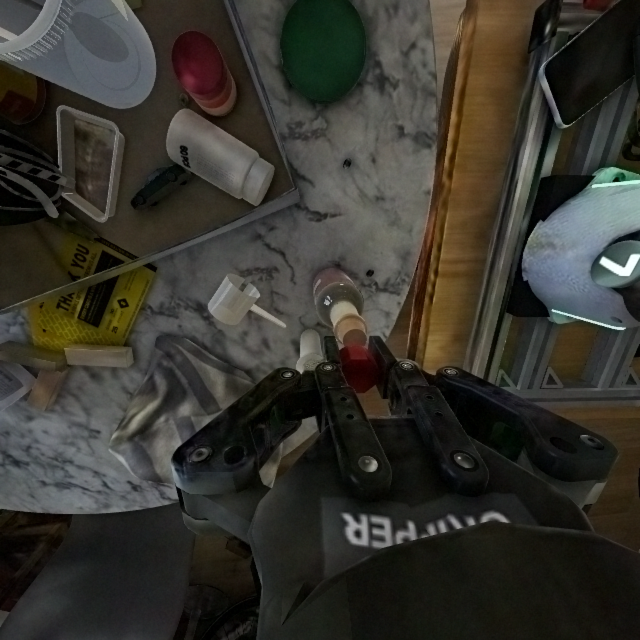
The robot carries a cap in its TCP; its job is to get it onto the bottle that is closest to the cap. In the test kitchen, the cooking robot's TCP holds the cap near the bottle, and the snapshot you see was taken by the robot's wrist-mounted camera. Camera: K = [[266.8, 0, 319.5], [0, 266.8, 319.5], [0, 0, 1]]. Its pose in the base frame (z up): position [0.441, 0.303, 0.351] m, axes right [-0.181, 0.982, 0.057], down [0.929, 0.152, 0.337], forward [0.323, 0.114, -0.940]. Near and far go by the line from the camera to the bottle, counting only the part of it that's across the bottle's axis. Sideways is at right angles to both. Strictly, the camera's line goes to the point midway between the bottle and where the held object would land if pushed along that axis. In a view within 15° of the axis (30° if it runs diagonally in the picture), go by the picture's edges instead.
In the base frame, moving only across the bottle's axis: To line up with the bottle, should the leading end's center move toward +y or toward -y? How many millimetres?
+y, 7 mm
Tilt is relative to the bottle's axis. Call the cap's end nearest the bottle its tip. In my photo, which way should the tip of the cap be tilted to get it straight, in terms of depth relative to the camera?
Away from the camera
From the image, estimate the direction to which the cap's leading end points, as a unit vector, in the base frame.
[-0.08, -0.02, -1.00]
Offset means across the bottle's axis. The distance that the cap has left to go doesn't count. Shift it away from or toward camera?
Away
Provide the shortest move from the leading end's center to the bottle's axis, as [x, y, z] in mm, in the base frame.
[0.1, 7.5, 0.0]
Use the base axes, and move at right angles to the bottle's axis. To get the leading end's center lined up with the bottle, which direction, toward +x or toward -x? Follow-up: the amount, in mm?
0 mm
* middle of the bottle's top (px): (354, 340)
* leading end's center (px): (353, 361)
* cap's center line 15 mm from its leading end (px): (357, 377)
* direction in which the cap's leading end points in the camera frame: [-0.06, -0.42, 0.91]
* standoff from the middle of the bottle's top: 34 mm
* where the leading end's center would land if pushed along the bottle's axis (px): (344, 338)
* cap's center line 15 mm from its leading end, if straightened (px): (357, 375)
